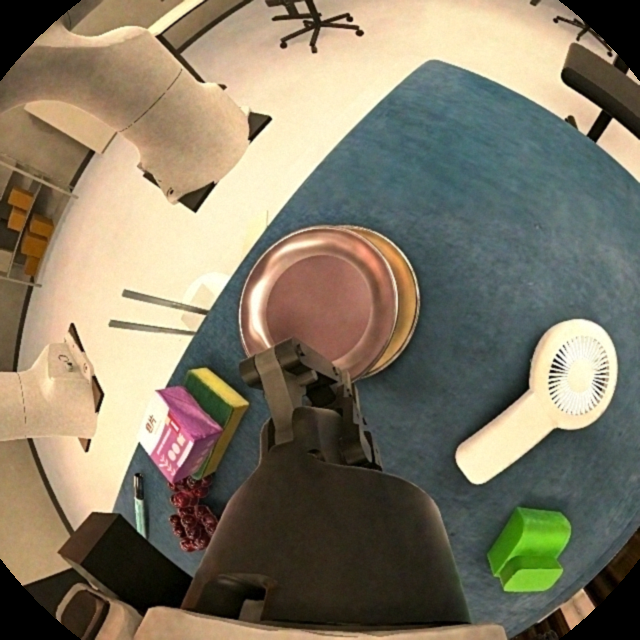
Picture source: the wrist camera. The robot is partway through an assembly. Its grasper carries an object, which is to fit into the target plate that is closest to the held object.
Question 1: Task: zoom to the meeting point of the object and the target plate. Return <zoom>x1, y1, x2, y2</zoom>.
<zoom>190, 190, 470, 470</zoom>
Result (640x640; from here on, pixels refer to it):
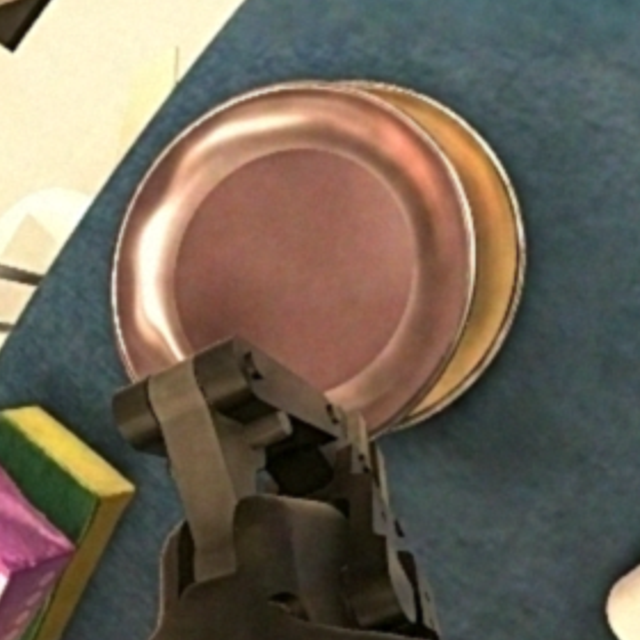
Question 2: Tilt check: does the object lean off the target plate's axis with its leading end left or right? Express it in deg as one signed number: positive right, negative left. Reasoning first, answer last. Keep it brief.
Leading end at (286, 269)
10 mm back along its center line: (275, 264)
If it were straight, that would be at (277, 265)
The difference has a component of 1.5 px left
At about 2.72 px/mm, that's 1.5 / 2.72 = 0.6 mm
Its rear end leans asin(0.6 / 10) = 3° that way, so its leading end points right
=> 3
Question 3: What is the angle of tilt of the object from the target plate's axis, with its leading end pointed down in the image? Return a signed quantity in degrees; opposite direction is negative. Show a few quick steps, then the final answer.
Leading end at (286, 269)
10 mm back along its center line: (275, 264)
If it were straight, that would be at (277, 265)
The difference has a component of 1.3 px up in the image
At about 2.82 px/mm, that's 1.3 / 2.82 = 0.5 mm
Its rear end leans asin(0.5 / 10) = 3° that way, so its leading end points down in the image
=> 3
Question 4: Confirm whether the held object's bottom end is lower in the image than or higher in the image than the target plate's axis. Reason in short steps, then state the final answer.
Leading end at (286, 269), target plate at (334, 250)
Gap along the axis ≈ 8.4 mm
Pushed straight in, it lands at (293, 273)
Its miss has a component of 20.6 px down in the image
Scale that way ≈ 2.63 px/mm
Offset = 20.6 / 2.63 = 7.8 mm
=> lower
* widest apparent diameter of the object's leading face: 301 px
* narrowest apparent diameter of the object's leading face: 274 px
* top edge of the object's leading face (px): (289, 130)
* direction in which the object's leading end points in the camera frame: [0.35, 0.16, 0.92]
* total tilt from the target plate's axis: 4 degrees
